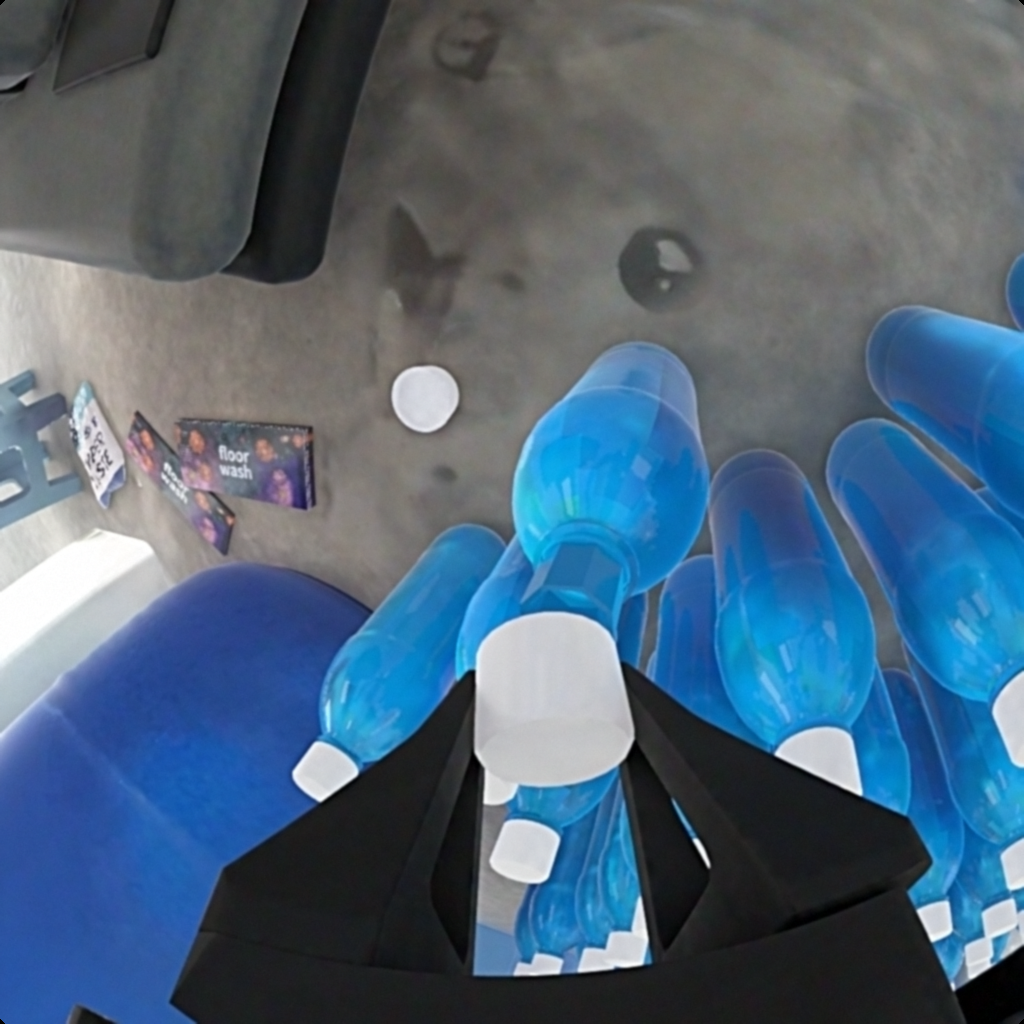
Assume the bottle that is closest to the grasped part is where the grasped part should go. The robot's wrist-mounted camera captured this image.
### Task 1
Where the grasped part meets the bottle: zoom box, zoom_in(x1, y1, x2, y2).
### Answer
zoom_in(400, 540, 690, 830)
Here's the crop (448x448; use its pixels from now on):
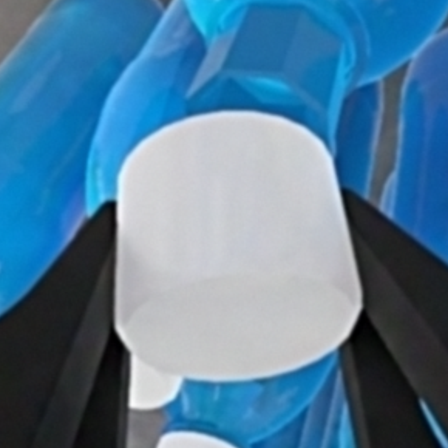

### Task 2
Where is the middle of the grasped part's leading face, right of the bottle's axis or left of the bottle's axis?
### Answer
Left

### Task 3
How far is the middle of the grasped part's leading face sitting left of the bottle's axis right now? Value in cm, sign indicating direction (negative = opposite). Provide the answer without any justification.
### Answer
0.13

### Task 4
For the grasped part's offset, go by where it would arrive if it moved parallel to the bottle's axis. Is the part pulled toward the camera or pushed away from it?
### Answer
pulled

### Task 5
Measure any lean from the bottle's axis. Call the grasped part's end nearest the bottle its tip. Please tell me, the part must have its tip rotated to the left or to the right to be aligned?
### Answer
To the right.

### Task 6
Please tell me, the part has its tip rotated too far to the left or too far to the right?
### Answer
Too far to the left.

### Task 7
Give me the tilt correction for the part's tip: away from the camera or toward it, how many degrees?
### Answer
Away from the camera, 2°

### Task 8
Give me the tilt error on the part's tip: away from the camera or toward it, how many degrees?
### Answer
Toward the camera, 2°
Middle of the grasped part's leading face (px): (226, 186)
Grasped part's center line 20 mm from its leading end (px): (238, 306)
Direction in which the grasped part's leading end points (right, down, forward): [-0.03, -0.55, 0.83]
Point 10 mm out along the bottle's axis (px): (242, 170)
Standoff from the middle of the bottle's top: 1.77 cm
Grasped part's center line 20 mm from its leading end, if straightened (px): (185, 293)
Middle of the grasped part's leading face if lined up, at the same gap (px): (229, 205)
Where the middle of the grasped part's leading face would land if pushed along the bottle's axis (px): (254, 111)
